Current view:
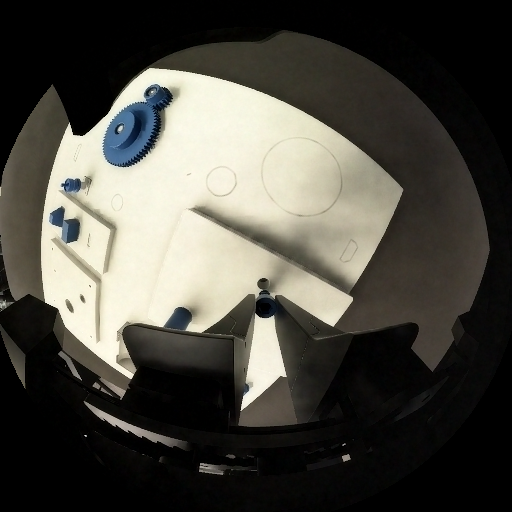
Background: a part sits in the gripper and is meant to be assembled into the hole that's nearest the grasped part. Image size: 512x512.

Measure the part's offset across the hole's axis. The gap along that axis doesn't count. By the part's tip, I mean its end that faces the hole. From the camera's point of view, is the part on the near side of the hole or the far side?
The far side.
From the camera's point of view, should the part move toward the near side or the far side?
Toward the near side.
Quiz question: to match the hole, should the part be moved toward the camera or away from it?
Toward it
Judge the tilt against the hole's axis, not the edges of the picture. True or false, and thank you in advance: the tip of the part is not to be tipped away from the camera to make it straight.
True
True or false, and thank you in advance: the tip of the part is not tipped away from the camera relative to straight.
False
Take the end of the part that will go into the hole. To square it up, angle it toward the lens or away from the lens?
Toward the lens
